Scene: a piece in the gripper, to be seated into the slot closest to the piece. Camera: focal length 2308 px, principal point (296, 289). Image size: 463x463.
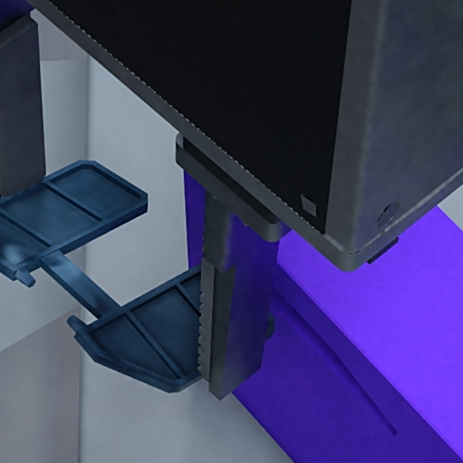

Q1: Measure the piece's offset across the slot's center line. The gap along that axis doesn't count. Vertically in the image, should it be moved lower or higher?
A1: Lower

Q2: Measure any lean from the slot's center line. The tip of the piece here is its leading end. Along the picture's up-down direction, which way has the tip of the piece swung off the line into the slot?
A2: Downward

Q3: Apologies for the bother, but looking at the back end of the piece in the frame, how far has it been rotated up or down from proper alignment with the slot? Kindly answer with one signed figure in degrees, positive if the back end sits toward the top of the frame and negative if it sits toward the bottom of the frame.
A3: +2.8°

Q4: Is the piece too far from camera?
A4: Yes

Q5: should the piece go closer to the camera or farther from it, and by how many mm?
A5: closer to the camera, 14 mm

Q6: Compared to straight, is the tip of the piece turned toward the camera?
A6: No

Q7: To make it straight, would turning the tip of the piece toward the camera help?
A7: Yes
